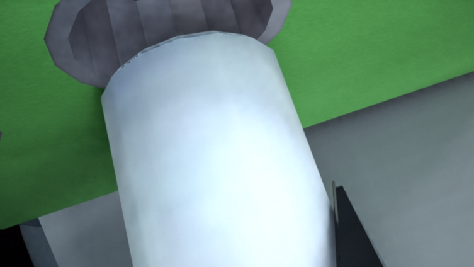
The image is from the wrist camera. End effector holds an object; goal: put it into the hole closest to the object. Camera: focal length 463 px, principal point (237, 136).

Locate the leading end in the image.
(190, 80)
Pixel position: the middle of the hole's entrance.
(175, 34)
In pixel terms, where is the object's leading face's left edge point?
(106, 103)
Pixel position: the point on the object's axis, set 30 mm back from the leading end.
(230, 223)
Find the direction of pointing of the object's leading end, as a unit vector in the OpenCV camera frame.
[-0.27, -0.89, 0.37]
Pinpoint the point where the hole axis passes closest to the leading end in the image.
(180, 54)
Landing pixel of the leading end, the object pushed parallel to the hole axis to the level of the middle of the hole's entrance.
(185, 62)
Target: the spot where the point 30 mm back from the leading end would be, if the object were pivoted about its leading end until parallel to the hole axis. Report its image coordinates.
(229, 226)
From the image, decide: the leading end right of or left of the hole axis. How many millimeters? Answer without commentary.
right, 0.5 mm
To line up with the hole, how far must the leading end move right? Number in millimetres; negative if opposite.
-0.5
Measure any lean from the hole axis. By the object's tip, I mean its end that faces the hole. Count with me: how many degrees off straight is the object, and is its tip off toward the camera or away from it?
4 degrees, away from the camera.
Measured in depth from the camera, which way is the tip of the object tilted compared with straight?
Away from the camera
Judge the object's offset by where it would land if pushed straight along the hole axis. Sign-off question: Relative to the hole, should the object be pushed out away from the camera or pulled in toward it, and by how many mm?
In toward the camera, 11.4 mm
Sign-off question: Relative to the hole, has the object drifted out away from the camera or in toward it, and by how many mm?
Out away from the camera, 11.4 mm
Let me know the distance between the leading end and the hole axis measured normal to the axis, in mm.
11.4 mm
